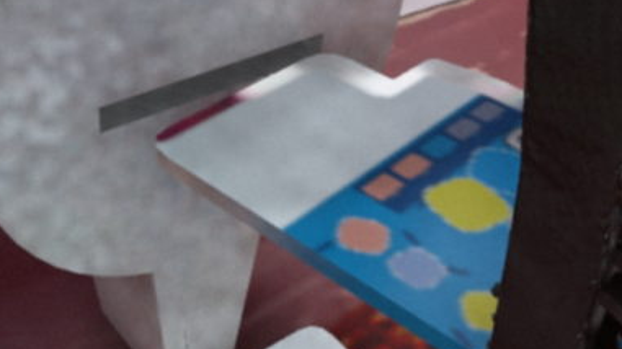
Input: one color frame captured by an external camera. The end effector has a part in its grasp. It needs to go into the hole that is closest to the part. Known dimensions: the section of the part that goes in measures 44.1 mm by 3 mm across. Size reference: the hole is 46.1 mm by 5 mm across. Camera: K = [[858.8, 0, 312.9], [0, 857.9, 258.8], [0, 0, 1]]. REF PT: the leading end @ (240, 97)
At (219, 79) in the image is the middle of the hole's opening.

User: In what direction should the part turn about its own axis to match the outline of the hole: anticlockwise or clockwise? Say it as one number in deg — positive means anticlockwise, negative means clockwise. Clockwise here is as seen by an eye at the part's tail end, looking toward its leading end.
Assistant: 1
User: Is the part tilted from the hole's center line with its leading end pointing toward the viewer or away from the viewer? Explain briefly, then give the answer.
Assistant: If it were straight, the part would be seen about 51° from end-on
It's seen about 55° from end-on
Its tail end leans 55 - 51 = 4° away from the viewer, so its leading end points toward the viewer
=> Toward
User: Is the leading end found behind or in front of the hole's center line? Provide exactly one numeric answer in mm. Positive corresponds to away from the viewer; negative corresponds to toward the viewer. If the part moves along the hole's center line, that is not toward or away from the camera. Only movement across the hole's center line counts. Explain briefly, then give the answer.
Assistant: Leading end at (240, 97), hole at (219, 79)
Gap along the axis ≈ 6.3 mm
Pushed straight in, it lands at (219, 78)
Its miss has a component of 1.2 px toward the viewer
Scale that way ≈ 3.94 px/mm
Offset = 1.2 / 3.94 = 0.3 mm
=> -0.3
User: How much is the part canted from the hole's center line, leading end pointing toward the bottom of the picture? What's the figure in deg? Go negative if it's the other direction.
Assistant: 10
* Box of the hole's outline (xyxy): [98, 32, 324, 133]
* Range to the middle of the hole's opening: 15.1 cm
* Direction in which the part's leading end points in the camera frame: [-0.76, -0.48, 0.43]
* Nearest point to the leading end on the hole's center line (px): (241, 98)
